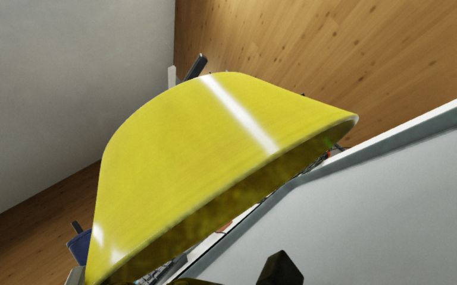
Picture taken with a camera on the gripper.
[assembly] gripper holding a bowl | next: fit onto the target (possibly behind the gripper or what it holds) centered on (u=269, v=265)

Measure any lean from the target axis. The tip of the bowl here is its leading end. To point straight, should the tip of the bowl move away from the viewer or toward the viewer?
away

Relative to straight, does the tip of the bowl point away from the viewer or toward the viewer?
toward

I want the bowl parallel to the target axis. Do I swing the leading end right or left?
right

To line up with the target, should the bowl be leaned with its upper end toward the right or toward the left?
Its upper end should be leaned toward the left.

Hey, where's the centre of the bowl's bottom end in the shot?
(237, 209)

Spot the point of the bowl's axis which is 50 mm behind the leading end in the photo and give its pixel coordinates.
(198, 149)

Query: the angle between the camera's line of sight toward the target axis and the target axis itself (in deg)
71 degrees

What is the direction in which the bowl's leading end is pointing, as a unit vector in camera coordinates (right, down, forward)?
[0.54, 0.78, -0.32]

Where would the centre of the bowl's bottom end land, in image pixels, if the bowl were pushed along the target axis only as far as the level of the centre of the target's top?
(275, 262)
